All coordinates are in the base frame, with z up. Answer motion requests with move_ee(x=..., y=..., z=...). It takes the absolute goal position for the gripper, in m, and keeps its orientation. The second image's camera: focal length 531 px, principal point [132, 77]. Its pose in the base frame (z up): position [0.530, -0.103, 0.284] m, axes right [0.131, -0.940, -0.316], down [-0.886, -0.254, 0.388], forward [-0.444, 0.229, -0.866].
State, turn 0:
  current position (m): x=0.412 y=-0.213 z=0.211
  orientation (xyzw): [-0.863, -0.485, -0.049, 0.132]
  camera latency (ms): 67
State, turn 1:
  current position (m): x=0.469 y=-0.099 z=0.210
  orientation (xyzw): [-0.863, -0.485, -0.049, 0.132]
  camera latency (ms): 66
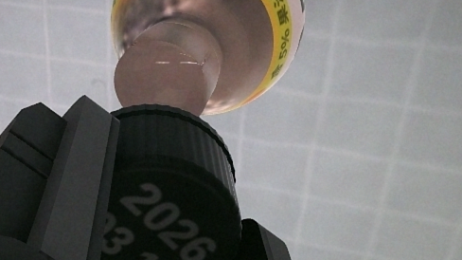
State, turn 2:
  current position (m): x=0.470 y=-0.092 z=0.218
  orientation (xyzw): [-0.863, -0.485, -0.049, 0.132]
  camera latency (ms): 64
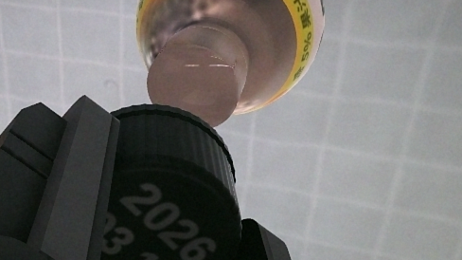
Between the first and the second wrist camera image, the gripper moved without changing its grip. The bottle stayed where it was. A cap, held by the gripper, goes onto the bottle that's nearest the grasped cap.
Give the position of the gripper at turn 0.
x=0.412 y=-0.213 z=0.211
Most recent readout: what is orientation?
[-0.863, -0.485, -0.049, 0.132]
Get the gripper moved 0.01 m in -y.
move_ee(x=0.470, y=-0.102, z=0.218)
